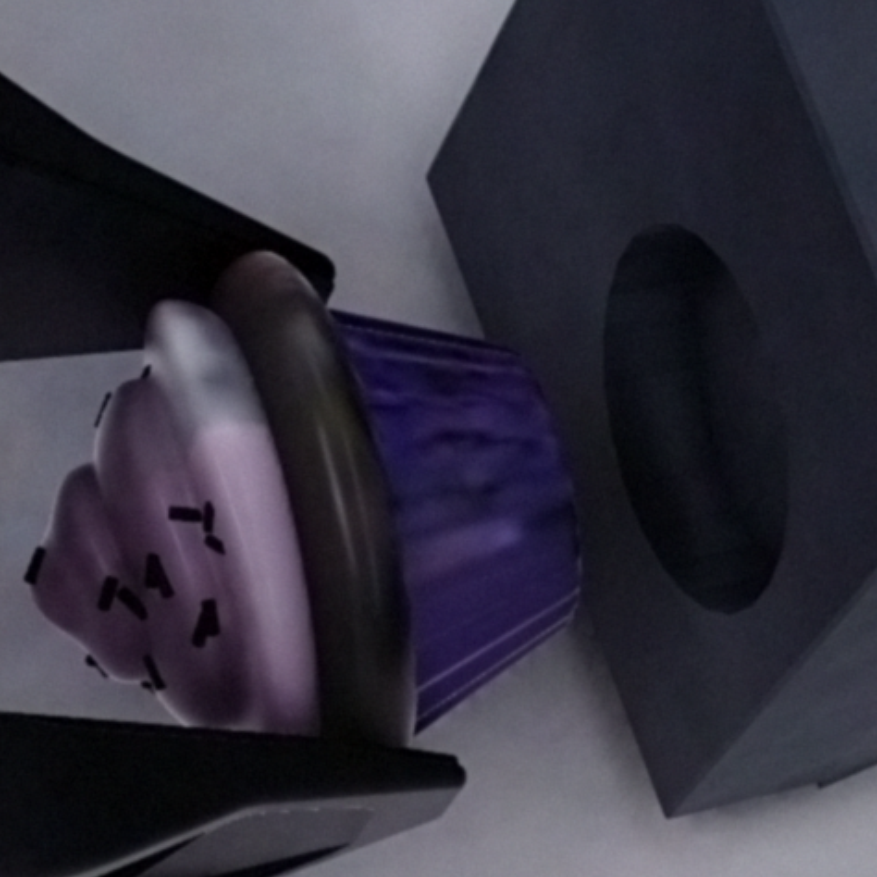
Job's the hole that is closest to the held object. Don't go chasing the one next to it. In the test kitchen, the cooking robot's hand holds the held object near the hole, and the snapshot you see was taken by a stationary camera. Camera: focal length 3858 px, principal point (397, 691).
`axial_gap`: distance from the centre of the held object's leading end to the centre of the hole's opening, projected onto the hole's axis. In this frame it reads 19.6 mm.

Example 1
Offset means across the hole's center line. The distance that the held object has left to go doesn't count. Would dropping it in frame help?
No
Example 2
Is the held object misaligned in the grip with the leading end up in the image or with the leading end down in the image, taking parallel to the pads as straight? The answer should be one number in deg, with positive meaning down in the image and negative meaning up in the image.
-1.2
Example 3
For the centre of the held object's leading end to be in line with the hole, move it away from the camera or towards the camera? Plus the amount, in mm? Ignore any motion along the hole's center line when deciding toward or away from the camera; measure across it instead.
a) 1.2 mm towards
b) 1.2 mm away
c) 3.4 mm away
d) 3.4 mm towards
c
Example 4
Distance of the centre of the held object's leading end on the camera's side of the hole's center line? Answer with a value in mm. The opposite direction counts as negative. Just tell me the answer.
3.4
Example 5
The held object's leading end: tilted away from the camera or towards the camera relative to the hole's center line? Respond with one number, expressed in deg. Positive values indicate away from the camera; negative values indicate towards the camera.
-9.8
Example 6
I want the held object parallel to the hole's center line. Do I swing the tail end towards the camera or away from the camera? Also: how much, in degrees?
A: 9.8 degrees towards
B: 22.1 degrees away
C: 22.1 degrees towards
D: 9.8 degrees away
A
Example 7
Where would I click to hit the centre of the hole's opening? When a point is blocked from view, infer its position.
(692, 419)
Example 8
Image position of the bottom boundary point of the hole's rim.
(731, 614)
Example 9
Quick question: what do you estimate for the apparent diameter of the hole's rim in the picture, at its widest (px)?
399 px
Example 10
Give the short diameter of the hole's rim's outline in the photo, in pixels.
172 px
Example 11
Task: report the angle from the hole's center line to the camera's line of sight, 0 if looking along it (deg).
64.5 degrees
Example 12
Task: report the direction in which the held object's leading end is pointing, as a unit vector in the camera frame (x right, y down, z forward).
[0.96, -0.21, 0.18]
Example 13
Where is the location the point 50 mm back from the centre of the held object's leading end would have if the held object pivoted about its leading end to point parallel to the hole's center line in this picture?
(76, 582)
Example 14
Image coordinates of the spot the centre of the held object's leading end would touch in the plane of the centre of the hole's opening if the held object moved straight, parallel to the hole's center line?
(712, 449)
